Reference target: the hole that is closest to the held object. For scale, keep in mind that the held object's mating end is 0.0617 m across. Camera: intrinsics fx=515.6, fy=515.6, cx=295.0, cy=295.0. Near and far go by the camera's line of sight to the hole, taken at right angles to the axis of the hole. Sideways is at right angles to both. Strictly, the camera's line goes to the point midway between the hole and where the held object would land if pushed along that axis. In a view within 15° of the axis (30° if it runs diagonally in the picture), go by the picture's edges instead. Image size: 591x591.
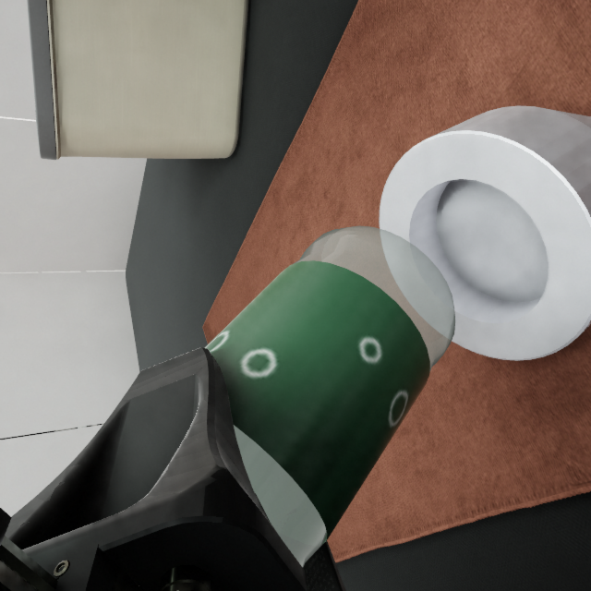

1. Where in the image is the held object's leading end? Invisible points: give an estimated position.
x=383, y=289
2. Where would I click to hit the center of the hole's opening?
x=471, y=254
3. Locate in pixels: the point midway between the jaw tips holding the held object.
x=230, y=451
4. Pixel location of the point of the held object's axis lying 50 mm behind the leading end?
x=307, y=382
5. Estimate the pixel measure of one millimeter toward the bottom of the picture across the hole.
2.5
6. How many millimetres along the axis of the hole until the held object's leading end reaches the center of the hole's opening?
41.6 mm
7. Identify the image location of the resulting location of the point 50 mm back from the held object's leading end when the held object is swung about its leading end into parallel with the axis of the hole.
x=282, y=354
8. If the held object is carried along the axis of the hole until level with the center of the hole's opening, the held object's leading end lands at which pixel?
x=449, y=246
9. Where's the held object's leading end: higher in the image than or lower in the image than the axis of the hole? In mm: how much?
Higher, 8.0 mm
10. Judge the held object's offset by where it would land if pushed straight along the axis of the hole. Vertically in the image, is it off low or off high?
High
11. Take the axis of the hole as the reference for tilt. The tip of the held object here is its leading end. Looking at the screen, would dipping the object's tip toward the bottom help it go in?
Yes
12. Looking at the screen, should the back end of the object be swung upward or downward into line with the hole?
upward
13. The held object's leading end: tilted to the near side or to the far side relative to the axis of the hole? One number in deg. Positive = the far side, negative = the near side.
1
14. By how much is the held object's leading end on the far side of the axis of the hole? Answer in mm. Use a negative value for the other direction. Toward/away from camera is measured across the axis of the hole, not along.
7.0
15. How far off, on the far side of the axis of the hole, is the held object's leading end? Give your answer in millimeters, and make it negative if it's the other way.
7.0
